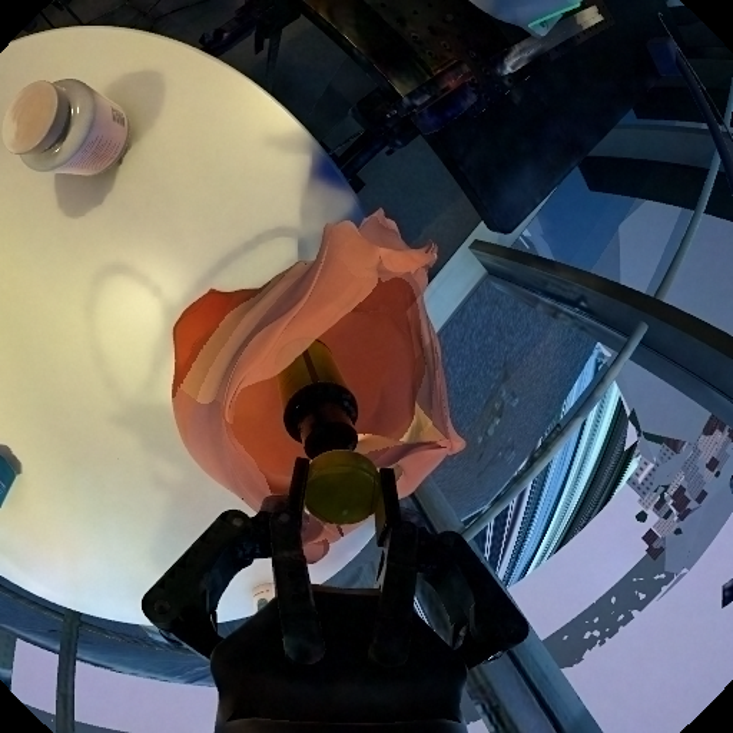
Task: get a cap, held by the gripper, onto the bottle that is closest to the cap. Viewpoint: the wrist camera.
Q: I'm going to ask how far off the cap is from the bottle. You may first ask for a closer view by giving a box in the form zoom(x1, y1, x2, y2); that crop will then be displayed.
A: zoom(260, 380, 420, 540)
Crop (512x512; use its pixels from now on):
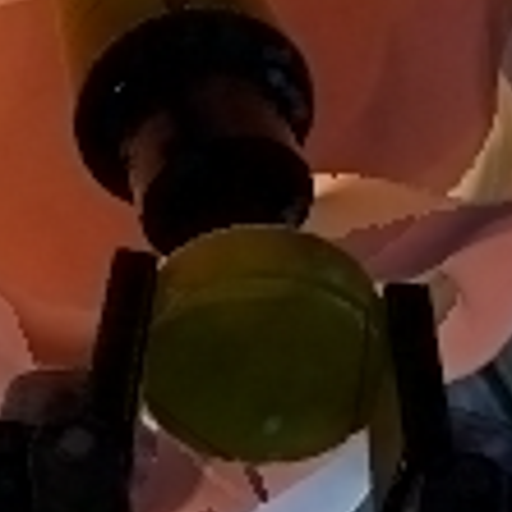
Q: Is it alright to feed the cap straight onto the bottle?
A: No. Swing the cap's tail end 12.7 degrees right and 10.3 degrees away from the camera, pivoting on its leading end. Move the cap 1.3 mm right and 4.3 mm toward the camera. Then slide it straight on.
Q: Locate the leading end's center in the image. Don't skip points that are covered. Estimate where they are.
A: (262, 318)
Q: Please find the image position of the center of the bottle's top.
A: (228, 206)
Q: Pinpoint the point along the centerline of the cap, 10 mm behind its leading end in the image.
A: (262, 358)
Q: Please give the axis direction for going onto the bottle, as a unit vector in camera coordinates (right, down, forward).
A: [-0.31, -0.46, 0.83]
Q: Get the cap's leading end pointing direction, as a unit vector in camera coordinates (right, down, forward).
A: [-0.06, -0.36, 0.93]
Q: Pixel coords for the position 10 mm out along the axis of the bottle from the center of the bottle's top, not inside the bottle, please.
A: (242, 242)
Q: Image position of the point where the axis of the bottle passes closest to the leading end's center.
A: (263, 300)
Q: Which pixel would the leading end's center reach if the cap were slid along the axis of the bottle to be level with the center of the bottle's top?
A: (227, 224)
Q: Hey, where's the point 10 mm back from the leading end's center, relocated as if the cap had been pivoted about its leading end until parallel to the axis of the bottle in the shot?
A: (278, 361)
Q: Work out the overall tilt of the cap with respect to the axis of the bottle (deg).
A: 16.3
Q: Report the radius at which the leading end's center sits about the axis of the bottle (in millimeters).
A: 4.5
